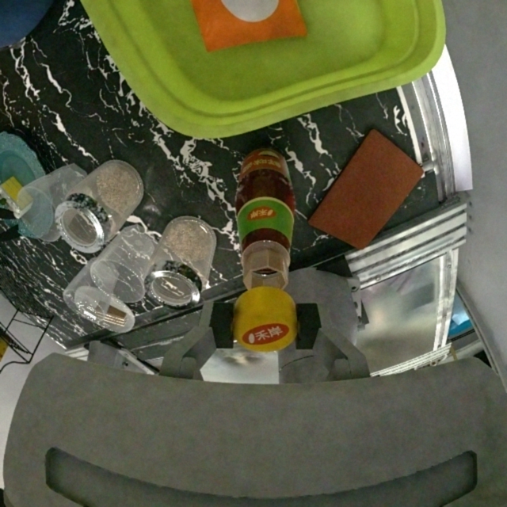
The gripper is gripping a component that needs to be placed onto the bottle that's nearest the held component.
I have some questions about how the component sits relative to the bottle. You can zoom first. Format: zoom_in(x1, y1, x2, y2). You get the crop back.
zoom_in(190, 240, 330, 380)
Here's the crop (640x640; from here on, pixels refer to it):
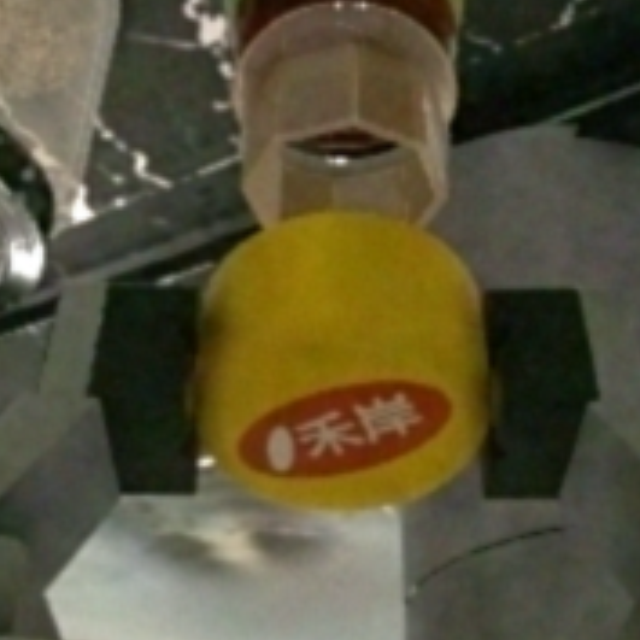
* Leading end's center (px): x=341, y=318
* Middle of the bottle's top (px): x=343, y=192
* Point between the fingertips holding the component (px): x=341, y=316
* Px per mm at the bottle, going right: 8.1
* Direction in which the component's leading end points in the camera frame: [0.03, -0.50, 0.86]
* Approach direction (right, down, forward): [0.03, -0.64, 0.77]
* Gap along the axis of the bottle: 19.7 mm
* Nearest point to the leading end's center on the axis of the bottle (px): x=344, y=319
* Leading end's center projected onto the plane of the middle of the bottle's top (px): x=341, y=192
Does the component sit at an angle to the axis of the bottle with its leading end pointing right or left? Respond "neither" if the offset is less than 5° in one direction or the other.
neither
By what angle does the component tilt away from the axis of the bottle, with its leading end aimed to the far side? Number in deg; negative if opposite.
+10
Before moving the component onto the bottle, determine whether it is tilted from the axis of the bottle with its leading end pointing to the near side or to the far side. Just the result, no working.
Far side
